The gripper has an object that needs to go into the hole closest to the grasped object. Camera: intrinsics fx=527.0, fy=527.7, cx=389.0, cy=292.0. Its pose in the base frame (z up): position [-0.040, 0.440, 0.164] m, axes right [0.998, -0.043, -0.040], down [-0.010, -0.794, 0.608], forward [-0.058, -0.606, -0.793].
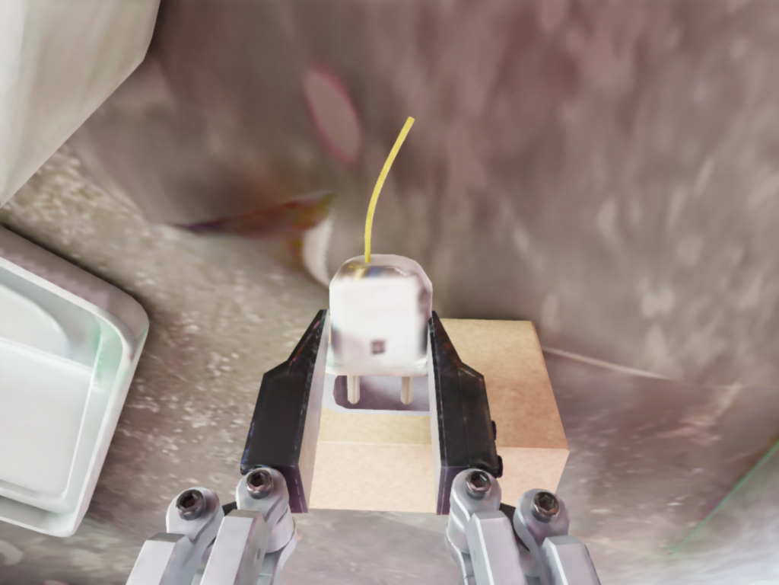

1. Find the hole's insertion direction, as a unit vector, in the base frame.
[-0.05, -1.00, 0.00]
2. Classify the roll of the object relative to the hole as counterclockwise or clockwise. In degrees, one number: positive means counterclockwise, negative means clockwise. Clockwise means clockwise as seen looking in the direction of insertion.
1
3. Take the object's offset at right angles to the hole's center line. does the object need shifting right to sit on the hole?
yes
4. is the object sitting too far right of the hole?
no
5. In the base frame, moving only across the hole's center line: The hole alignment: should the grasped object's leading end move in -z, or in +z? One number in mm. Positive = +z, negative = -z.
-7.6
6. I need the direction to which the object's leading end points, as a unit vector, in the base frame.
[-0.05, -0.99, 0.14]
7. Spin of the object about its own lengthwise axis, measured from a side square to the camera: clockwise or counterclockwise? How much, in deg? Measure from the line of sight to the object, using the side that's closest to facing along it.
1 degree clockwise
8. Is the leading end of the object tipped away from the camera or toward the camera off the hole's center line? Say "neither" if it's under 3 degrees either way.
Toward
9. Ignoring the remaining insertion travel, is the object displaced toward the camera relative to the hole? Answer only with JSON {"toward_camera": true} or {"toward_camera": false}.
{"toward_camera": true}
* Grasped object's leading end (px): (380, 402)
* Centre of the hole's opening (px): (393, 388)
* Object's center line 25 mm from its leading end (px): (380, 340)
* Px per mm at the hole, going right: 2.9
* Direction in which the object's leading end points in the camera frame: [-0.02, 0.87, 0.49]
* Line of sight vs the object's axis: 49 degrees
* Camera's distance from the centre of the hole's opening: 18.6 cm
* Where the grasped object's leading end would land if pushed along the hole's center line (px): (380, 404)
